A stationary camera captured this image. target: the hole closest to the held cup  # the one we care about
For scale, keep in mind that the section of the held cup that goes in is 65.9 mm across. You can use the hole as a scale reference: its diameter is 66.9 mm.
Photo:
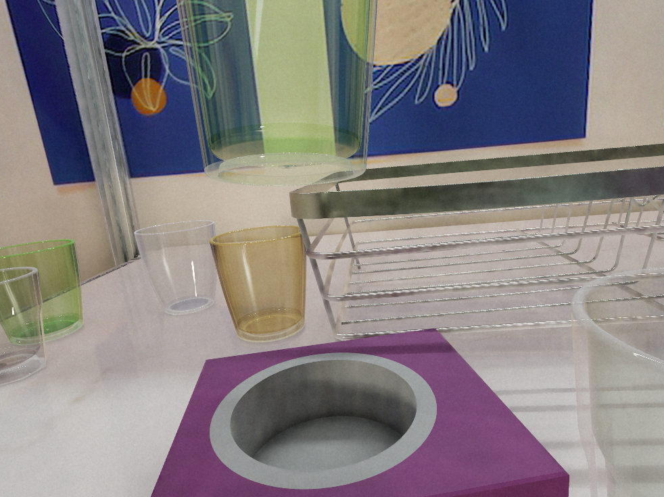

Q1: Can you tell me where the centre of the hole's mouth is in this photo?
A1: (323, 403)

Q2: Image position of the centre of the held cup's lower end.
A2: (287, 176)

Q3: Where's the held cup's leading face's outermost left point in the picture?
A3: (206, 178)

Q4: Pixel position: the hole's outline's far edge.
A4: (318, 361)

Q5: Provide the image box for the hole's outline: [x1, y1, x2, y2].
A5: [230, 359, 416, 470]

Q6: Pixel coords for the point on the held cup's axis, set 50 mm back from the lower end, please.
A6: (281, 42)

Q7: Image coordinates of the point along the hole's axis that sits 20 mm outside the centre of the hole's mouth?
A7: (318, 353)

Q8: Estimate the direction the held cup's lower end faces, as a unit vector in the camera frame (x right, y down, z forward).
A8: [0.04, 1.00, 0.05]

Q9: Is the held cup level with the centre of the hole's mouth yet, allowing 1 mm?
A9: no

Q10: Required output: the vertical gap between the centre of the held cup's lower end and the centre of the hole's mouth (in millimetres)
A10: 82 mm

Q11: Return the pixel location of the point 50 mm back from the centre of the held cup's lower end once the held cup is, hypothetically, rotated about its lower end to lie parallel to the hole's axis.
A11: (270, 32)

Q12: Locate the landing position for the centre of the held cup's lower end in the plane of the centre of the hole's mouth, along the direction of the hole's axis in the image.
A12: (310, 369)

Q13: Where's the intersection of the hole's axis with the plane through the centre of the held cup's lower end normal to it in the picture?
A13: (298, 177)

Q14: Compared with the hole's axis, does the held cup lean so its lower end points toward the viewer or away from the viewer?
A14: toward

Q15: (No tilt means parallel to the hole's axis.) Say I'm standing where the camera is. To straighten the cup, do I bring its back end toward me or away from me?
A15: Toward

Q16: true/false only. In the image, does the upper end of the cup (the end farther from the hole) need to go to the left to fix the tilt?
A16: true

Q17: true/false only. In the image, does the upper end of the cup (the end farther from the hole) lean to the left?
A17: false

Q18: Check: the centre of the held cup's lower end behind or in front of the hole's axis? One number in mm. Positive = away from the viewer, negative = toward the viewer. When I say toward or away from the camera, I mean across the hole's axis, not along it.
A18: 27

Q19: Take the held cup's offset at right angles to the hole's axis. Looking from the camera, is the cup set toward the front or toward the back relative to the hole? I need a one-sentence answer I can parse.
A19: It is set toward the back.
